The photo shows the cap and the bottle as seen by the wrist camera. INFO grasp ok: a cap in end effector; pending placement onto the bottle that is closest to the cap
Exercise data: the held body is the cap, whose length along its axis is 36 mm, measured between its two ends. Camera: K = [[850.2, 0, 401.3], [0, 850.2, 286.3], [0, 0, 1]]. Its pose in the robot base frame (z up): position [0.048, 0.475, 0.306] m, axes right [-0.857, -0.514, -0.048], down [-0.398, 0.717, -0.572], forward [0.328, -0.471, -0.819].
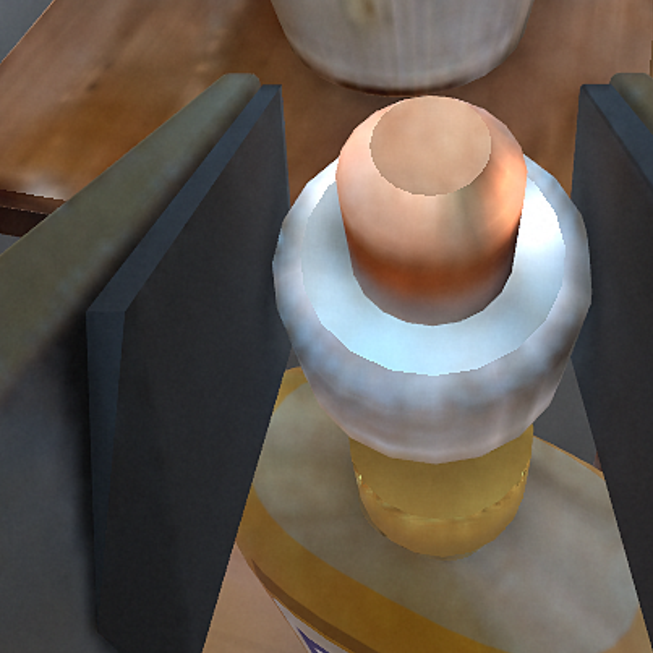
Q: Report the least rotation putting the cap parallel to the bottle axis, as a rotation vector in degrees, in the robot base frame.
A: [7, 5, 0]
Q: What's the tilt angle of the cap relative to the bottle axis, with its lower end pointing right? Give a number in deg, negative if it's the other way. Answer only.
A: 0
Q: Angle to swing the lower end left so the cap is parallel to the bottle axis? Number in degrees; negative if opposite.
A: 0
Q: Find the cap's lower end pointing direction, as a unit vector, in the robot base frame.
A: [0.09, -0.13, -0.99]
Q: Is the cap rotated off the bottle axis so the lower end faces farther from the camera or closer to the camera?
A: Farther
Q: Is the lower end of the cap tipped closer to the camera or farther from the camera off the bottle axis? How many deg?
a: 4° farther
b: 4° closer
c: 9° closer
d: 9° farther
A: d
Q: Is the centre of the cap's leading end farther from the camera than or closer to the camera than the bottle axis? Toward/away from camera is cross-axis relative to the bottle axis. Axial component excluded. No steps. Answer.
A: Farther
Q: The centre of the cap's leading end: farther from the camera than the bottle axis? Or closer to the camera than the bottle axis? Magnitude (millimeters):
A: Farther, 1.7 mm
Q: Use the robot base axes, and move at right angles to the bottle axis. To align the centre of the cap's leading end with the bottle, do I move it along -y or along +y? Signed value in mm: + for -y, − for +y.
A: -1.2
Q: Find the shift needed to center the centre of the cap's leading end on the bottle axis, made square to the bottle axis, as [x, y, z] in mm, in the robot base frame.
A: [-1.3, 1.2, 0.0]
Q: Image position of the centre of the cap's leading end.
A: [433, 329]
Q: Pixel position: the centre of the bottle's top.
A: [440, 429]
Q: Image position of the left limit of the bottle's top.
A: [347, 431]
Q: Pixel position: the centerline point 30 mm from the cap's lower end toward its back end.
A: [431, 187]
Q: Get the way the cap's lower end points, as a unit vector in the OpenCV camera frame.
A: [0.04, 0.44, 0.90]
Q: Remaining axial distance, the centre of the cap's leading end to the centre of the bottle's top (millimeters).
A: 22.5 mm
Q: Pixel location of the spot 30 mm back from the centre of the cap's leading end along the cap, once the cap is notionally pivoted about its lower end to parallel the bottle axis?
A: [426, 144]
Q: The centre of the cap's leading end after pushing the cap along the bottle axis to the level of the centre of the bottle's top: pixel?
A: [436, 417]
